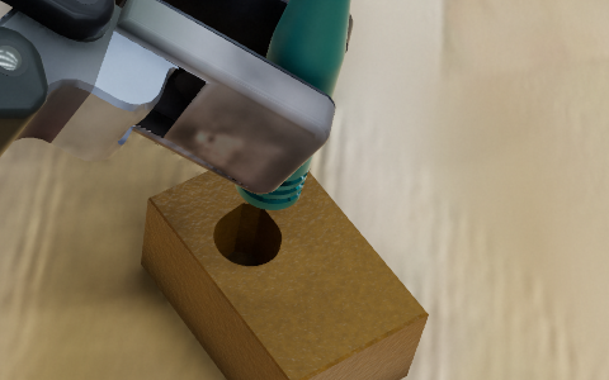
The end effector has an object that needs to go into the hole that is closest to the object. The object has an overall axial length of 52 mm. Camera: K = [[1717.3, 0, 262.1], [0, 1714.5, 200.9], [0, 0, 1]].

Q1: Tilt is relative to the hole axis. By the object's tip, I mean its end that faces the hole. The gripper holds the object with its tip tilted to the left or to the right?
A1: The tip is tilted to the left.

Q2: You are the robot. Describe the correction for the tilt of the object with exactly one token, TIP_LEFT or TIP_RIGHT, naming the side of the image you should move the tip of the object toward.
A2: TIP_RIGHT

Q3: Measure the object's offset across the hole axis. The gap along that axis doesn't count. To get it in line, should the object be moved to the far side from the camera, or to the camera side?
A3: To the far side from the camera, 7.2 mm.

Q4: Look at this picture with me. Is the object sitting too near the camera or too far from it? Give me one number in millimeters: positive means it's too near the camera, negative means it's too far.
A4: +7.2 mm

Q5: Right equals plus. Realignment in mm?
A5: -1.7 mm

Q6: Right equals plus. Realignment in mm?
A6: -1.7 mm

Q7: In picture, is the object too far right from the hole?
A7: Yes
